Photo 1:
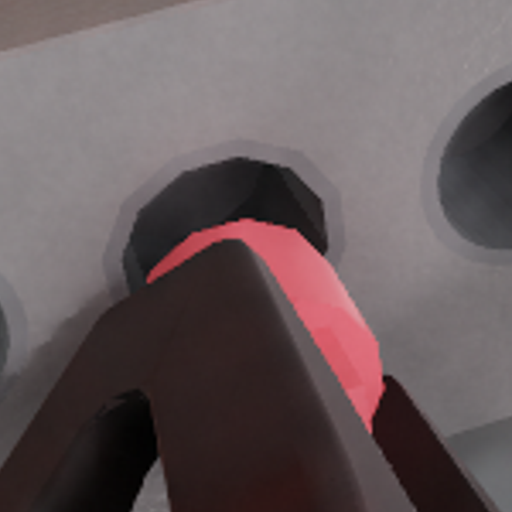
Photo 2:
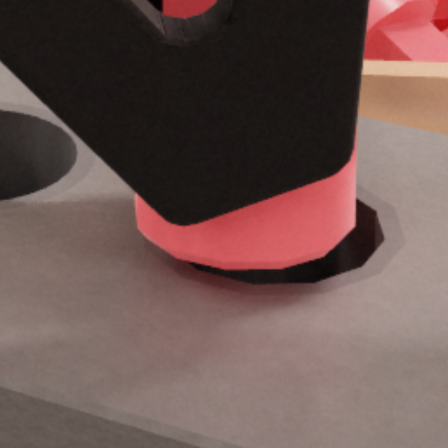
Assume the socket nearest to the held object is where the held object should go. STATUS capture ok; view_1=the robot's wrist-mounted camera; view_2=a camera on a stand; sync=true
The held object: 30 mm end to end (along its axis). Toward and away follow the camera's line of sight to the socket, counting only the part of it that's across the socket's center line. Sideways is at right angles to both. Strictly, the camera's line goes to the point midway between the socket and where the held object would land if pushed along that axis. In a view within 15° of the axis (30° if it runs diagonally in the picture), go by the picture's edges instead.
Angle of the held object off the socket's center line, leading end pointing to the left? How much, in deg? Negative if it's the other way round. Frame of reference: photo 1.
-1
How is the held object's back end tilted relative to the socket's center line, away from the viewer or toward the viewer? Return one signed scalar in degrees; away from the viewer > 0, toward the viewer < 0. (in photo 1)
-5
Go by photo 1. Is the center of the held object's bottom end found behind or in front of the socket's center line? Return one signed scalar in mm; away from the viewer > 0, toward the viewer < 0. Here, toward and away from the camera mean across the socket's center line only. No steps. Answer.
3.9
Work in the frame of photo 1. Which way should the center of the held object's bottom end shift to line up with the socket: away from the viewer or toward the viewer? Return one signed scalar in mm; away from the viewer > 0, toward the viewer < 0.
-3.9
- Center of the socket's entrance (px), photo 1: (227, 252)
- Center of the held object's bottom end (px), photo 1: (234, 307)
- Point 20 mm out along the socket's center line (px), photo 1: (303, 398)
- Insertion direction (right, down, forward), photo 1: [-0.26, -0.48, 0.84]
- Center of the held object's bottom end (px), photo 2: (243, 226)
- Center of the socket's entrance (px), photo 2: (271, 227)
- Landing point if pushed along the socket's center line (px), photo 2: (243, 248)
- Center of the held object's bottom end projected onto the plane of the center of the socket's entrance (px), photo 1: (228, 294)
